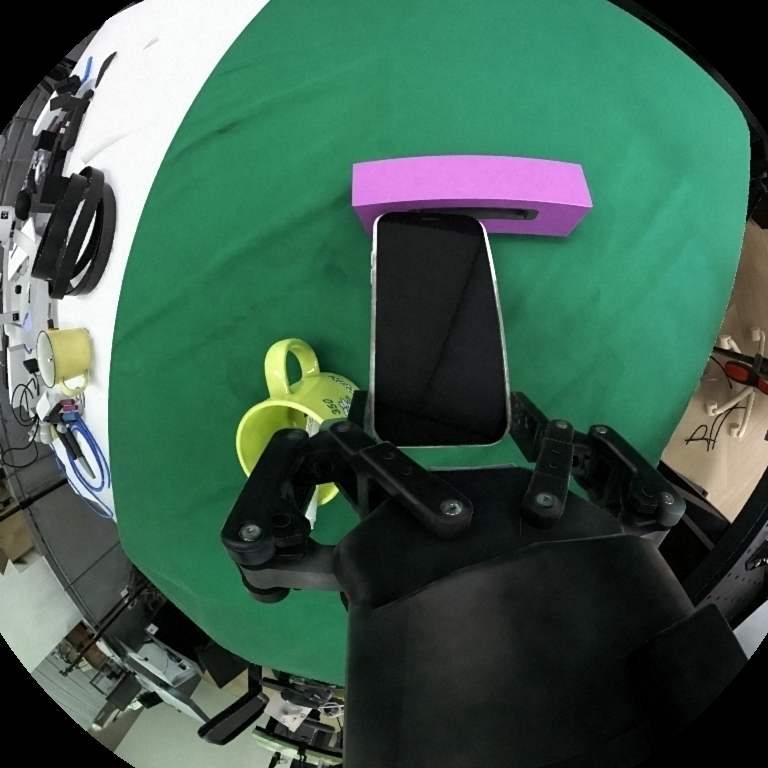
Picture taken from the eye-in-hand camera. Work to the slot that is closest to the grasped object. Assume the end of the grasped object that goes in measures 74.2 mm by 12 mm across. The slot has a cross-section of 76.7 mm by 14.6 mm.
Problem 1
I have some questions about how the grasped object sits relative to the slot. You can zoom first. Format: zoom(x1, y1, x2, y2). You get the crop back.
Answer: zoom(210, 100, 590, 480)
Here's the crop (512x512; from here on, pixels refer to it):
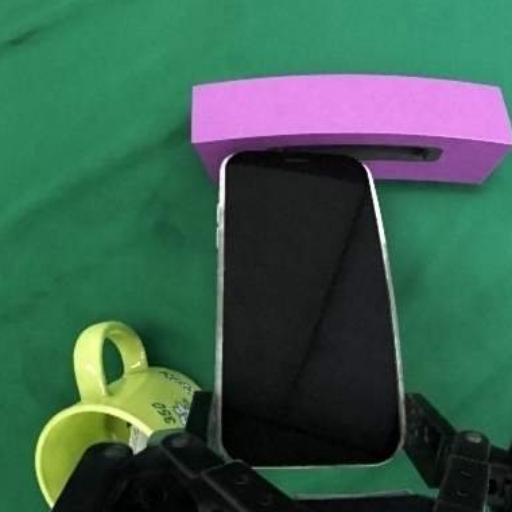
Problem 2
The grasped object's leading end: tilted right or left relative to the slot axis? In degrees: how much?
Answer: left, 2°
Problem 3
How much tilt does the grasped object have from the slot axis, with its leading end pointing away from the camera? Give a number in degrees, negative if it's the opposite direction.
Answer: 15
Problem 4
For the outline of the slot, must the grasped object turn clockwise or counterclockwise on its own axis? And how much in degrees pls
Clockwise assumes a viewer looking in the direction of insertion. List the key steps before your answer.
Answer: Across its leading end, its midline runs from [236, 156] to [351, 161]
Matched to the slot, that would run from [237, 162] to [352, 155]
So it's rolled about 9° clockwise
Final answer: counterclockwise, 9°
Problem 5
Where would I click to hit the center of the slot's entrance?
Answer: [355, 152]
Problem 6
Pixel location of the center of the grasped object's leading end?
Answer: [295, 157]
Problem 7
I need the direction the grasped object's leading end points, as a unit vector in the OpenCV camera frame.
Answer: [0.01, -0.97, 0.23]
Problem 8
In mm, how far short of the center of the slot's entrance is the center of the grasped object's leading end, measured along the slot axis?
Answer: 2.0 mm
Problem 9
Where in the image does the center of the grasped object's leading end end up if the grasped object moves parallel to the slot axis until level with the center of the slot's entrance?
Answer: [294, 154]
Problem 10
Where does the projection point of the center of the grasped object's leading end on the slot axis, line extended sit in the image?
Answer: [355, 155]
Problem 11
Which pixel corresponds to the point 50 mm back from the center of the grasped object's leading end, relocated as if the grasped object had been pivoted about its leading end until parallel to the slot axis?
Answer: [301, 249]
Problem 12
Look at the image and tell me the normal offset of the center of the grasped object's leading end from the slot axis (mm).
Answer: 30.7 mm
